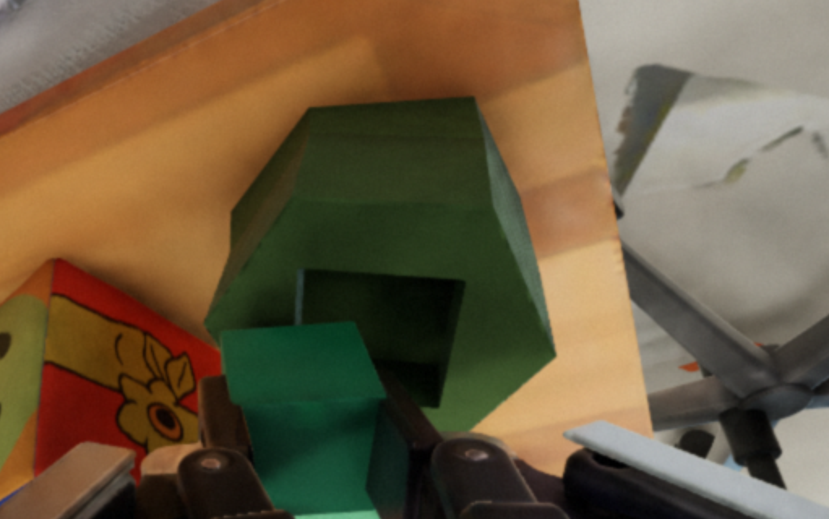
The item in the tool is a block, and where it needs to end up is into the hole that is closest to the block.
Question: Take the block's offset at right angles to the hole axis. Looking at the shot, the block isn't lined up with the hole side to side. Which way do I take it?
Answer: Right
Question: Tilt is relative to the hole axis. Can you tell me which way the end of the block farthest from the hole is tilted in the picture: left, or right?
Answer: Right
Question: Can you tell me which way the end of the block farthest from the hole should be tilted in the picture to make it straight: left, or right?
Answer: Left
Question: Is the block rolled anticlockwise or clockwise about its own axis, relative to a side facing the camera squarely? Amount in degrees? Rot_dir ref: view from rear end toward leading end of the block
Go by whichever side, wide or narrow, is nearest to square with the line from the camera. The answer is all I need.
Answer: 13° clockwise
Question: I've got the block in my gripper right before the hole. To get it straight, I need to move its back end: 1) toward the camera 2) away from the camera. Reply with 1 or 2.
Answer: 2
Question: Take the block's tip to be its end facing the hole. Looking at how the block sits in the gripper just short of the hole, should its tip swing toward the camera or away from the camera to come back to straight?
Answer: Its tip should swing 5° toward the camera.
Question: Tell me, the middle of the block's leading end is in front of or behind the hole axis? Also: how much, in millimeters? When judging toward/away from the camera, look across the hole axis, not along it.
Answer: 7.8 mm behind
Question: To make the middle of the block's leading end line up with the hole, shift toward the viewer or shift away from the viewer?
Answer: toward
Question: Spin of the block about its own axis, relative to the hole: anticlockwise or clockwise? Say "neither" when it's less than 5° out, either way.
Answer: neither
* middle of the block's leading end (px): (285, 381)
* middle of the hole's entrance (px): (371, 341)
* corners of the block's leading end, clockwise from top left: (219, 329), (354, 320), (346, 427), (223, 436)
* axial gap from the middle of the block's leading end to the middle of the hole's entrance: 9.0 mm
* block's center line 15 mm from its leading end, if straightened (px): (276, 423)
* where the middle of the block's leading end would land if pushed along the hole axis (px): (290, 357)
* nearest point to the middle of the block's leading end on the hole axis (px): (369, 364)
